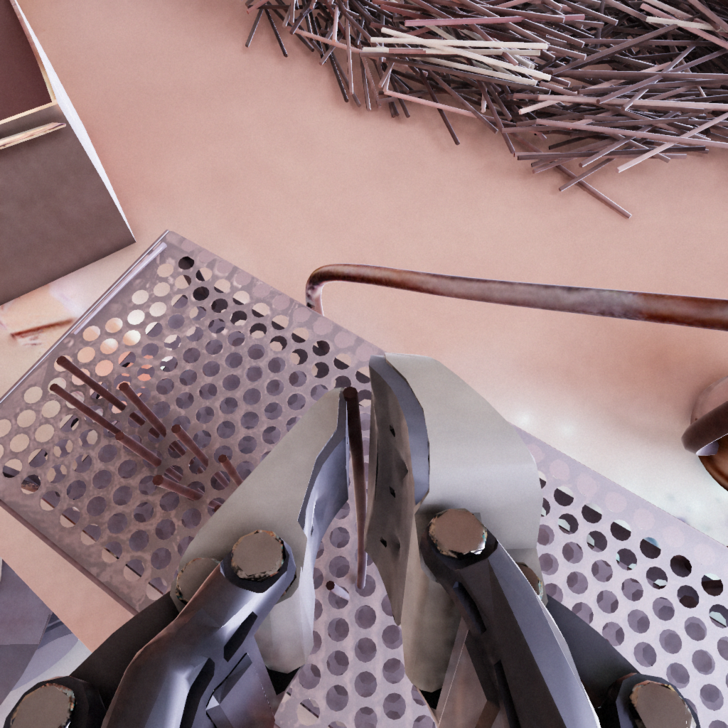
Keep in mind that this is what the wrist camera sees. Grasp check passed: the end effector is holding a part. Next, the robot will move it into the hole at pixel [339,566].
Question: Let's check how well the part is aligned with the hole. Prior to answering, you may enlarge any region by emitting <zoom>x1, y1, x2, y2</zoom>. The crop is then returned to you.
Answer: <zoom>320, 530, 420, 630</zoom>
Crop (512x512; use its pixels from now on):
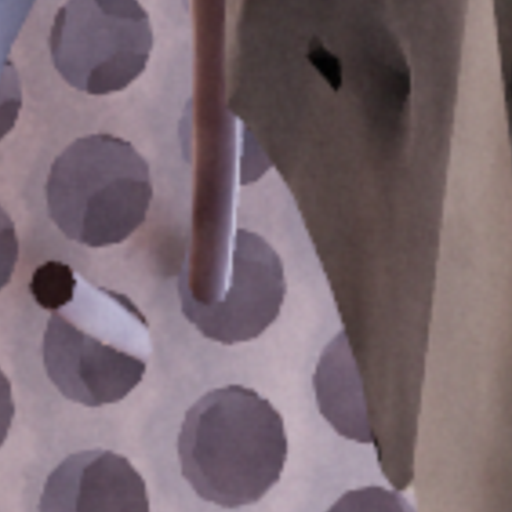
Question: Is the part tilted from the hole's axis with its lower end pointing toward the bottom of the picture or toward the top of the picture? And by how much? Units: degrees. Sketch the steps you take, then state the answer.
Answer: Lower end at (209, 285)
30 mm back along its center line: (200, 127)
If it were straight, that would be at (196, 261)
The difference has a component of 135.4 px toward the top of the picture
At about 16.68 px/mm, that's 135.4 / 16.68 = 8.1 mm
Its rear end leans asin(8.1 / 30) = 16° that way, so its lower end points toward the bottom of the picture
Answer: down, 16 deg
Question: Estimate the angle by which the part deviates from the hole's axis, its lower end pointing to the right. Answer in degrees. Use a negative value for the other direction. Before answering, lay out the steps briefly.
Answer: Lower end at (209, 285)
30 mm back along its center line: (200, 127)
If it were straight, that would be at (196, 261)
The difference has a component of 3.1 px to the right
At about 15.66 px/mm, that's 3.1 / 15.66 = 0.2 mm
Its rear end leans asin(0.2 / 30) = 0° that way
Answer: 0
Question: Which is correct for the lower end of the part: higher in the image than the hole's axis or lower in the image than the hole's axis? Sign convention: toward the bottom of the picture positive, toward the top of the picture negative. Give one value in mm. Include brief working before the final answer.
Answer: Lower end at (209, 285), hole at (98, 189)
Gap along the axis ≈ 3.8 mm
Pushed straight in, it lands at (210, 288)
Its miss has a component of 98.3 px toward the bottom of the picture
Scale that way ≈ 14.36 px/mm
Offset = 98.3 / 14.36 = 6.8 mm
Answer: +6.8
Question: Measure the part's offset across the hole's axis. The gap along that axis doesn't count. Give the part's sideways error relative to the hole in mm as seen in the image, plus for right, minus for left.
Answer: +8.5 mm
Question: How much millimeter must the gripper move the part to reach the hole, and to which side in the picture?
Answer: 8.5 mm to the left
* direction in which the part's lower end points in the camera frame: [0.01, 0.65, 0.76]
